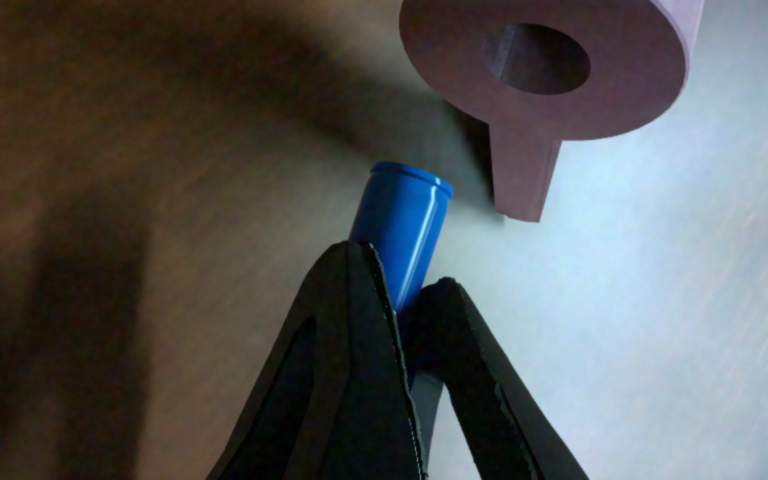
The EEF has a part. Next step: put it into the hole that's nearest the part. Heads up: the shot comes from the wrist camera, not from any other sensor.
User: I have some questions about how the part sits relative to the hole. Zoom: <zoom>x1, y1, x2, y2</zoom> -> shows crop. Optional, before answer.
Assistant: <zoom>280, 0, 690, 410</zoom>
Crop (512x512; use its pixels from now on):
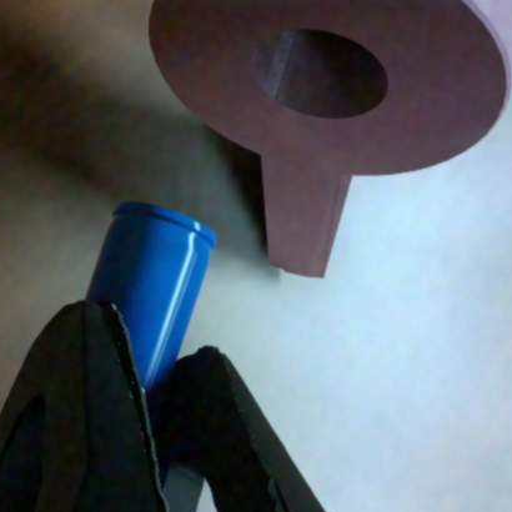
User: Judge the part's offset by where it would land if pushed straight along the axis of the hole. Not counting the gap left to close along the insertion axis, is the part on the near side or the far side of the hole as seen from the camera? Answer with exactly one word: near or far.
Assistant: far
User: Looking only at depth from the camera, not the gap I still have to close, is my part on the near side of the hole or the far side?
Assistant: It's on the far side.
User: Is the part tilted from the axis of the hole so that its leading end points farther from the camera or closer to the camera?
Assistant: Closer
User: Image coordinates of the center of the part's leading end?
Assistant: [165, 223]
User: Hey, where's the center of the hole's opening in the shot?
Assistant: [318, 76]
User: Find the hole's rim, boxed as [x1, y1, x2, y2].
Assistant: [251, 29, 387, 118]
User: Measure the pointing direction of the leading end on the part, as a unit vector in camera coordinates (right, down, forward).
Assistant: [0.31, -0.94, 0.17]
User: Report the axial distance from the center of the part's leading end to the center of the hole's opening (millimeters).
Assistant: 27.8 mm
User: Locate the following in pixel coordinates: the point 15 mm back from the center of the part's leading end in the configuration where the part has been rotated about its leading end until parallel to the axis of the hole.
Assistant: [132, 318]
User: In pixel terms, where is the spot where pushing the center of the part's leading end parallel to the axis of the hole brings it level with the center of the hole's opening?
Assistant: [221, 66]
